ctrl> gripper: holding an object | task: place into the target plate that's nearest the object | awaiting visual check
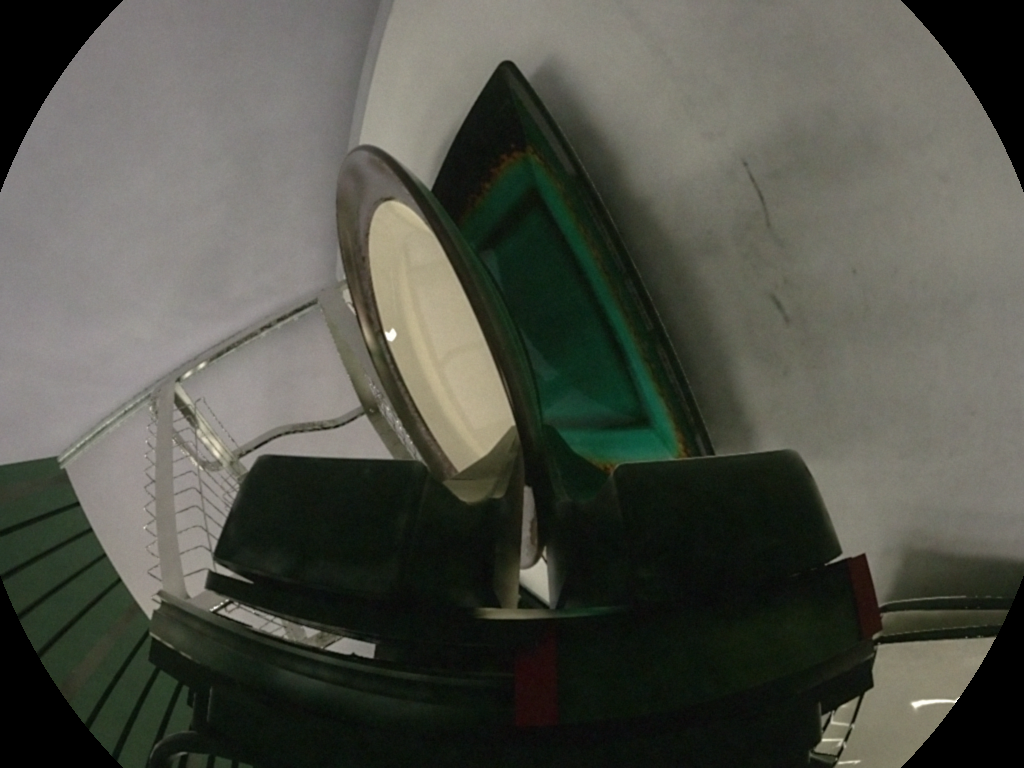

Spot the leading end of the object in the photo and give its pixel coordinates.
(458, 352)
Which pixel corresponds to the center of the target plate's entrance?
(518, 354)
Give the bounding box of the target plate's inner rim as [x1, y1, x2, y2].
[410, 92, 716, 523]
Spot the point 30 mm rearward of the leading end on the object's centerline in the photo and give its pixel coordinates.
(408, 373)
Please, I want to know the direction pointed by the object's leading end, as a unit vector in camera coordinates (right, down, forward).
[0.82, -0.40, 0.42]
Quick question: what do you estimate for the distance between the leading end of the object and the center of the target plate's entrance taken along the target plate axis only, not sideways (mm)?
28.6 mm
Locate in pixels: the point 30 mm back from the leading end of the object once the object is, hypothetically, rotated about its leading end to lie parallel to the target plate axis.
(410, 377)
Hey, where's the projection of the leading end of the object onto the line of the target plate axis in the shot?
(476, 377)
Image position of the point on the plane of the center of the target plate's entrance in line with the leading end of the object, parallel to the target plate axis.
(500, 330)
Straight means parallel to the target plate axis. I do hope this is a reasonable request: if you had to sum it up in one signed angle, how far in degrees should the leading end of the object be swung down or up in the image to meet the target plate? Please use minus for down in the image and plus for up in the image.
+4°
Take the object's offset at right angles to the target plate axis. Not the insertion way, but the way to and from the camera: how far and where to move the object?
6.0 mm closer to the camera
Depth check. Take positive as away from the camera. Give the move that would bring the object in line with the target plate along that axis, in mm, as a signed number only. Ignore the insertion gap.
-6.0
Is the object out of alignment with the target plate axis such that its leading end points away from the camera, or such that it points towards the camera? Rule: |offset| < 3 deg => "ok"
ok
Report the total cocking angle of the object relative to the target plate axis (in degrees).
4 deg
